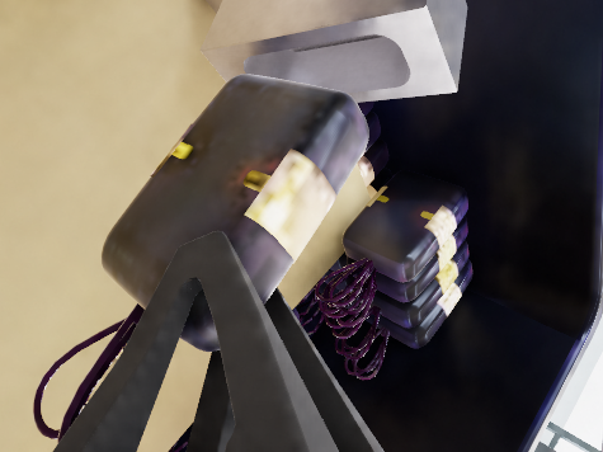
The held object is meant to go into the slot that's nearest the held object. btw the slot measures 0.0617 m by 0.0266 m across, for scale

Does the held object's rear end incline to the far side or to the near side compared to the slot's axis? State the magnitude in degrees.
far side, 10 degrees
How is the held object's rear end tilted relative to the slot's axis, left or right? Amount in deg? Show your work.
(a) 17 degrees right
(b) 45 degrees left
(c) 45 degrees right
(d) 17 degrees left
Leading end at [304, 94]
50 mm back along its center line: [221, 209]
If it were straight, that would be at [264, 222]
The difference has a component of 46.8 px left
At about 3.2 px/mm, that's 46.8 / 3.2 = 14.6 mm
Its rear end leans asin(14.6 / 50) = 17° that way, so its leading end points right
=> d
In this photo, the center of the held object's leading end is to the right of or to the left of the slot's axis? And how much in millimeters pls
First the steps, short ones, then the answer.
Leading end at [304, 94], slot at [321, 71]
Gap along the axis ≈ 12.4 mm
Pushed straight in, it lands at [312, 67]
Its miss has a component of 10.4 px left
Scale that way ≈ 2.77 px/mm
Offset = 10.4 / 2.77 = 3.8 mm
=> left, 3.8 mm
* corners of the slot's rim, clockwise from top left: [234, 59], [393, 30], [417, 85], [268, 102]
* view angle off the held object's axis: 65 degrees
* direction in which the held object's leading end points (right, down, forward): [0.56, -0.77, 0.30]
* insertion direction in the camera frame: [0.28, -0.83, 0.48]
